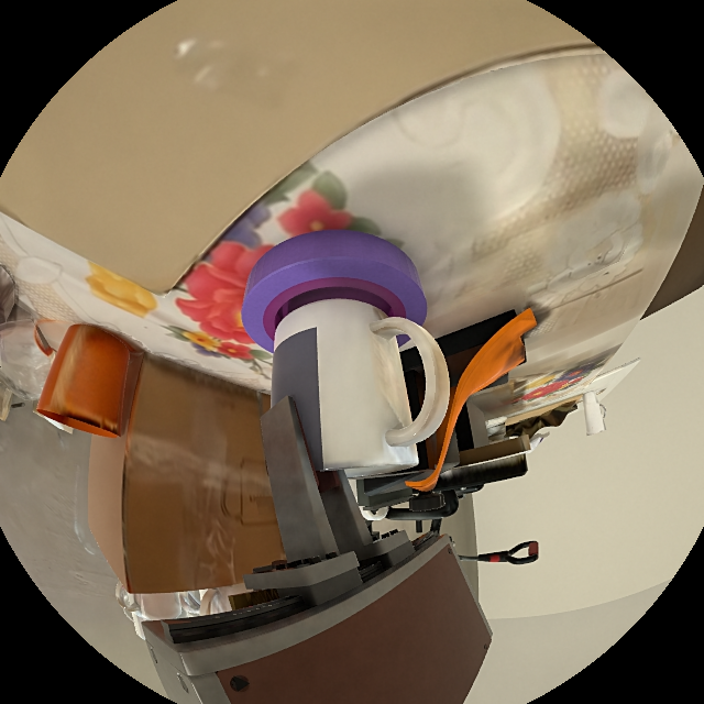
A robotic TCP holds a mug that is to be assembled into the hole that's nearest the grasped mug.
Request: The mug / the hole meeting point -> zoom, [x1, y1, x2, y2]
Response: [170, 250, 510, 590]
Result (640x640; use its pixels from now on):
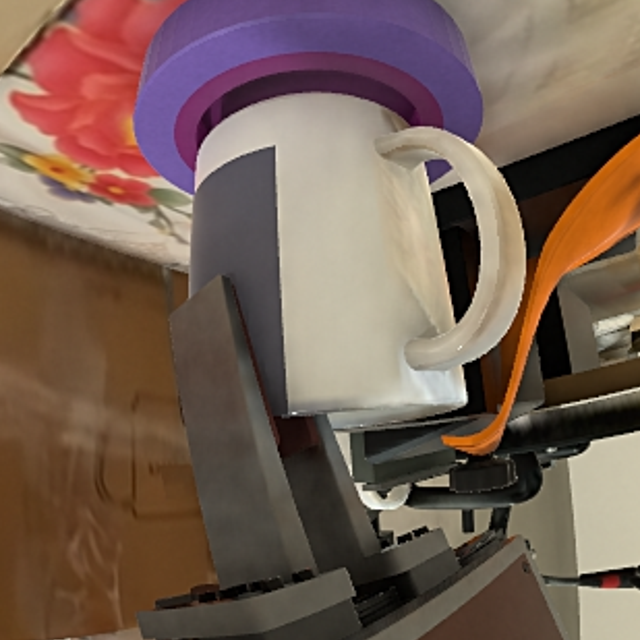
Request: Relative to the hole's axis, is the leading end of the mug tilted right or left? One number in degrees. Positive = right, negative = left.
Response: -1
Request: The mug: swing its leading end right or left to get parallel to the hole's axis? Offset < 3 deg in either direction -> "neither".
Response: neither
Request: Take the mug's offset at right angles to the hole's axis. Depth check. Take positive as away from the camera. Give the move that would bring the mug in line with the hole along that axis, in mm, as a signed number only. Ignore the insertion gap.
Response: -4
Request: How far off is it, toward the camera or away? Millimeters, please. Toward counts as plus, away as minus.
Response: -4 mm
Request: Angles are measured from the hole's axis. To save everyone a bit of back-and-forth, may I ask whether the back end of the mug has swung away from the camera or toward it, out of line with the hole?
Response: Toward
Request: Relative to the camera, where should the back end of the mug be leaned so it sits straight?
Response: Away from the camera
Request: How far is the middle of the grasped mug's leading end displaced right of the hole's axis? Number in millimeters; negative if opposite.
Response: 0
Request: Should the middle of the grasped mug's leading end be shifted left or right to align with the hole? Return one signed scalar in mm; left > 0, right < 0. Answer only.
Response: 0
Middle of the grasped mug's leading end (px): (308, 157)
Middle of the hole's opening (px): (309, 144)
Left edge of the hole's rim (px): (197, 150)
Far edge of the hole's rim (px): (311, 195)
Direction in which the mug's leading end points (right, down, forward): [-0.09, -0.87, 0.49]
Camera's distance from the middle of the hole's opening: 18.5 cm
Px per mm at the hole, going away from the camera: 1.5
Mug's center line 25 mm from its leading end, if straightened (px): (311, 219)
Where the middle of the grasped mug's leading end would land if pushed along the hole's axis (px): (308, 150)
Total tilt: 3 deg
